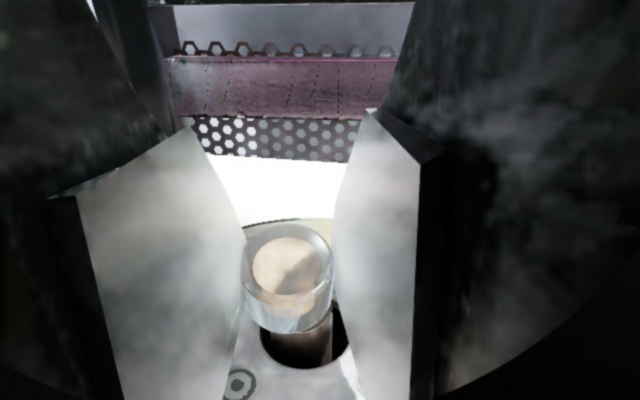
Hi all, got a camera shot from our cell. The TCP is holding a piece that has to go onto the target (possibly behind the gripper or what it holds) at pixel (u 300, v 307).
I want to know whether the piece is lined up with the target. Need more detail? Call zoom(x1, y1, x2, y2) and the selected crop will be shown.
zoom(220, 170, 400, 350)
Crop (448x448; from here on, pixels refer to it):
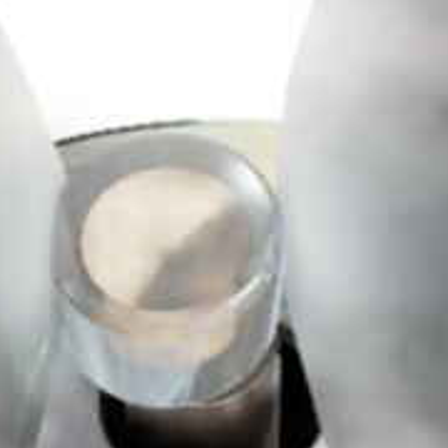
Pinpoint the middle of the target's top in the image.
[199, 341]
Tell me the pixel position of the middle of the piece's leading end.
[171, 304]
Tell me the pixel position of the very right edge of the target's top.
[279, 333]
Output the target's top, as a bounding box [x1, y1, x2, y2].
[119, 285, 279, 405]
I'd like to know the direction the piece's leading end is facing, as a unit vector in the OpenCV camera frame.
[-0.03, 0.68, 0.73]
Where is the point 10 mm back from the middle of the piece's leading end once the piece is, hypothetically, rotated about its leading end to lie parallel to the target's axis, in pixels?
[166, 236]
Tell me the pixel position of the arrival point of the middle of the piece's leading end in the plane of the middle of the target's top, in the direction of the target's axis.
[173, 331]
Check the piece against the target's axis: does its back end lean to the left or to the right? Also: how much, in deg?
0.4° right
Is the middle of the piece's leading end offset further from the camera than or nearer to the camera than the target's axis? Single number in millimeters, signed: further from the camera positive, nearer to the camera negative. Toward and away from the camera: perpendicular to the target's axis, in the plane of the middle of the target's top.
2
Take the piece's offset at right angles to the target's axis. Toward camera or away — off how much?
2 mm away from the camera.
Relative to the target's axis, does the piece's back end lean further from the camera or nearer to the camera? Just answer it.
nearer
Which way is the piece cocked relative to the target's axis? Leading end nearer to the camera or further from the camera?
further
